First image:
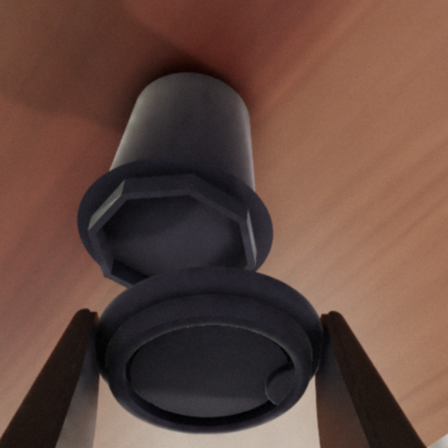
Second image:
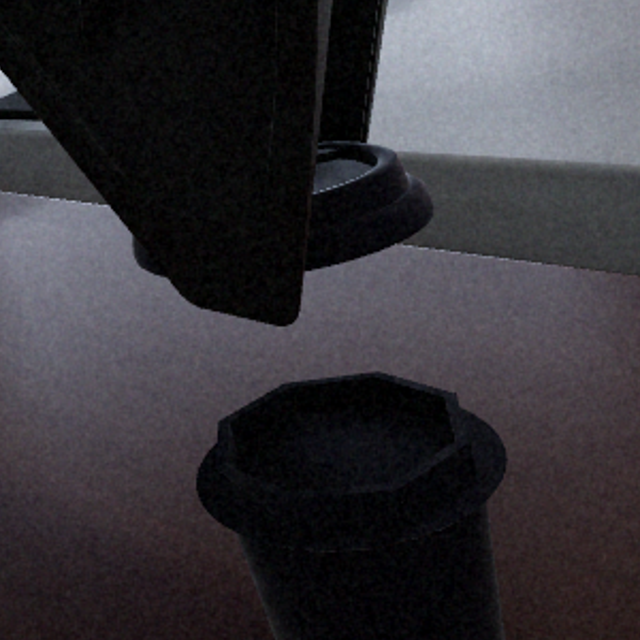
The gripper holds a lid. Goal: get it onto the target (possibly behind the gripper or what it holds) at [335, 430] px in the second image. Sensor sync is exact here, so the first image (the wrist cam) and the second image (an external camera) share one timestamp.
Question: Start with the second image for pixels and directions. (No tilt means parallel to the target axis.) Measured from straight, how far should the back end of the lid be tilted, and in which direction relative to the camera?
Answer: 4°, toward the camera

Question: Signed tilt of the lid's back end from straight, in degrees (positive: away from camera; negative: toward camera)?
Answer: +4°

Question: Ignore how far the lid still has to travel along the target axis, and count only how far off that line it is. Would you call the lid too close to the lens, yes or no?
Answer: No

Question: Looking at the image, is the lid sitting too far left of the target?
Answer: Yes

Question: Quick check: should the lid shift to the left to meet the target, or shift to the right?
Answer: It should shift to the right.

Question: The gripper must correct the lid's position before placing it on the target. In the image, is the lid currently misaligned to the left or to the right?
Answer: To the left
